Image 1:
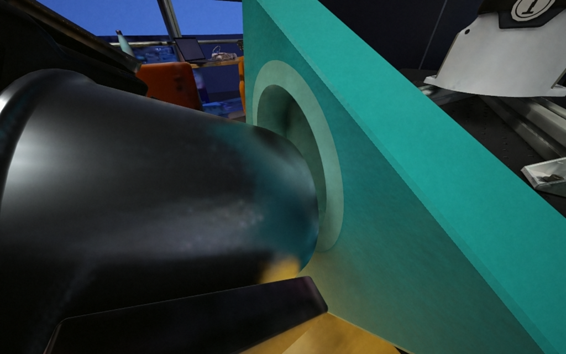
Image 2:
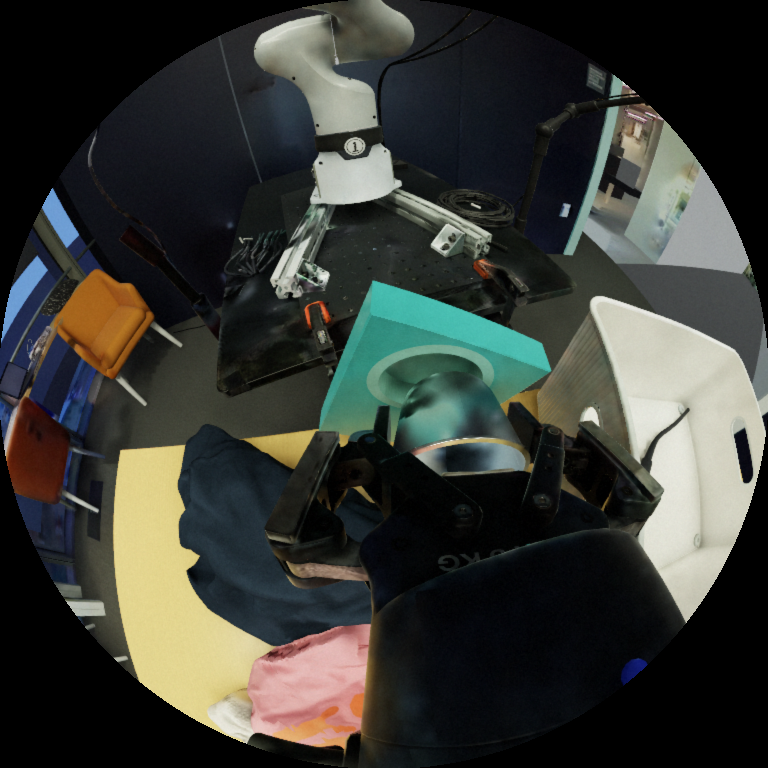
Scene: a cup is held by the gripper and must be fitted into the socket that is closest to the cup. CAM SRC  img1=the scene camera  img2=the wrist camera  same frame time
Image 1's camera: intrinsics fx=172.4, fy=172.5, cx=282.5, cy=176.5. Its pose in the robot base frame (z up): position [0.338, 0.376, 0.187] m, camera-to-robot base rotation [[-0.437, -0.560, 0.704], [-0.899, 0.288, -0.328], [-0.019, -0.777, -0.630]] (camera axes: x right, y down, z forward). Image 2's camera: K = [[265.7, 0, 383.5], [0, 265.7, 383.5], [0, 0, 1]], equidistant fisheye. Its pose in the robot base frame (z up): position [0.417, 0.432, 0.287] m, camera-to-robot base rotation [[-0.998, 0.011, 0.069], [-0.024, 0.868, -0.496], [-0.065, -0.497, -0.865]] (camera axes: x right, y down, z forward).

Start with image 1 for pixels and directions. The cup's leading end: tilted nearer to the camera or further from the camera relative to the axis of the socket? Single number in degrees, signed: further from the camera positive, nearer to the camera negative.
11
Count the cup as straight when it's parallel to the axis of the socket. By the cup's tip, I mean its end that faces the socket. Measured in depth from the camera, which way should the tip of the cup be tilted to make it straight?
Toward the camera
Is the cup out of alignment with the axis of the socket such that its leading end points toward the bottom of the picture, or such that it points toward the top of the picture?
down
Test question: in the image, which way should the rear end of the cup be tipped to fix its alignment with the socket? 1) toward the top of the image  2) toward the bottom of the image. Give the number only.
2
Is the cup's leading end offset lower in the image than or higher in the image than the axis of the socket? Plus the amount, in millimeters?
15.2 mm lower
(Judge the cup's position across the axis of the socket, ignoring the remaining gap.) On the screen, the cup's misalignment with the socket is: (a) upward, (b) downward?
(b) downward
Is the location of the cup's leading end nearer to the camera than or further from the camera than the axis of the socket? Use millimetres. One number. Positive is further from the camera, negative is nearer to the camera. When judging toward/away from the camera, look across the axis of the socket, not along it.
-1.4
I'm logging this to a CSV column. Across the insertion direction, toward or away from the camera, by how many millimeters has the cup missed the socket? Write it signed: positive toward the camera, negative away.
1.4
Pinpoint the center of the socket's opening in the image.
[281, 164]
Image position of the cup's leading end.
[278, 200]
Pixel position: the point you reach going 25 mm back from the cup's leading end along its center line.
[219, 210]
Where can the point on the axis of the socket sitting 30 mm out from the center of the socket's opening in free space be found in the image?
[216, 183]
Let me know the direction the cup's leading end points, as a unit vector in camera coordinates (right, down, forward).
[0.87, -0.07, 0.49]
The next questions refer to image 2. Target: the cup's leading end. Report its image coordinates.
[447, 401]
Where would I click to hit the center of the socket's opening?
[430, 384]
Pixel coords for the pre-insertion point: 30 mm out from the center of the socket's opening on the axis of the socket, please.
[433, 428]
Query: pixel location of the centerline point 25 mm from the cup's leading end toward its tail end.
[452, 432]
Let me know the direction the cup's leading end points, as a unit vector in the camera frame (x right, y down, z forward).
[0.03, -0.70, 0.71]
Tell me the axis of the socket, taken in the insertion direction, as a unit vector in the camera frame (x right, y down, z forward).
[0.02, -0.87, 0.50]
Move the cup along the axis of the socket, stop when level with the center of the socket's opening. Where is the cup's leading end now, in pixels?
[446, 391]
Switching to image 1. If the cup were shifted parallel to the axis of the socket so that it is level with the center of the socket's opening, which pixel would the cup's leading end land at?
[292, 195]
